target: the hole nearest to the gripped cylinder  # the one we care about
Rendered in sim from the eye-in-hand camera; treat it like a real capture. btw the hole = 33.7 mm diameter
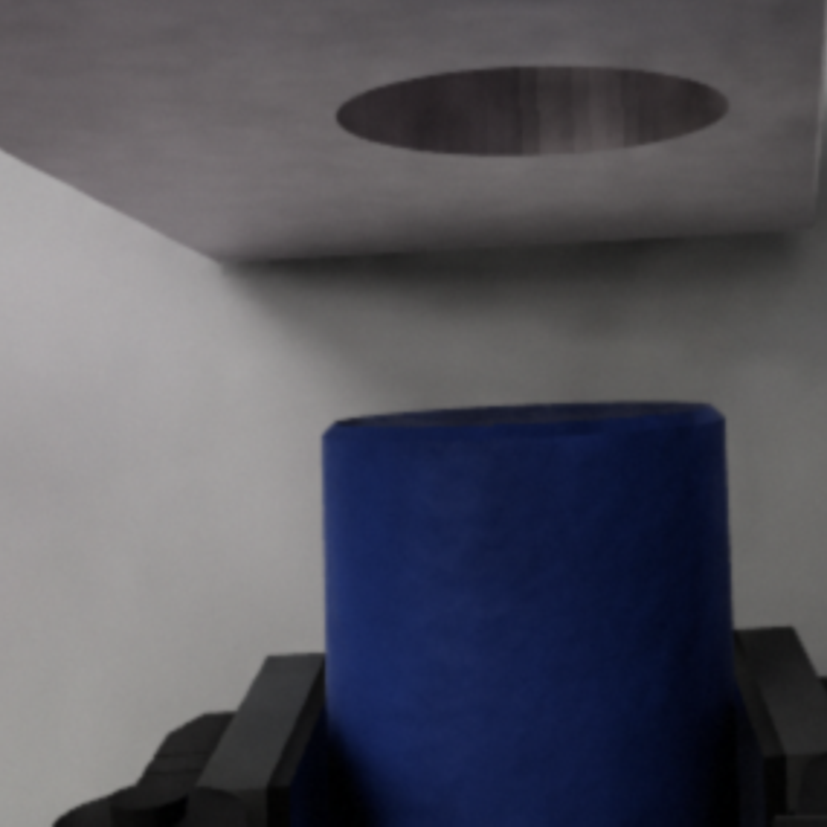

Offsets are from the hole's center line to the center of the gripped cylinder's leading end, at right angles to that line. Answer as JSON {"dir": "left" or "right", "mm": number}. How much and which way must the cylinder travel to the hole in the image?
{"dir": "right", "mm": 1.5}
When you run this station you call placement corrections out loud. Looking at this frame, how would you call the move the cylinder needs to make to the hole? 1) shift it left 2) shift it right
2
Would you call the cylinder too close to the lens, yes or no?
Yes
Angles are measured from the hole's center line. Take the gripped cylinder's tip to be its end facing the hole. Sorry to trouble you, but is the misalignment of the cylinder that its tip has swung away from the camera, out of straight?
No
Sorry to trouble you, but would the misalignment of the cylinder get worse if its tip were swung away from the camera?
No
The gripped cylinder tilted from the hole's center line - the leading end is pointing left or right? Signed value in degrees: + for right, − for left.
0
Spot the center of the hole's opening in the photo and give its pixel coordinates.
(534, 115)
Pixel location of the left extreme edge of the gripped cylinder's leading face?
(321, 422)
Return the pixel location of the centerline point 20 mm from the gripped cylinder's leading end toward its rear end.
(532, 661)
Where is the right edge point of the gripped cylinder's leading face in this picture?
(723, 404)
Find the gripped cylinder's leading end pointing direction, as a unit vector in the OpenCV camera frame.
[-0.04, -1.00, 0.09]
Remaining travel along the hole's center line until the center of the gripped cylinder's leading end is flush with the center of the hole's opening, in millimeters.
25.7 mm
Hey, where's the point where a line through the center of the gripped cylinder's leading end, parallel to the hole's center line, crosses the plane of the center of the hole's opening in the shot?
(516, 108)
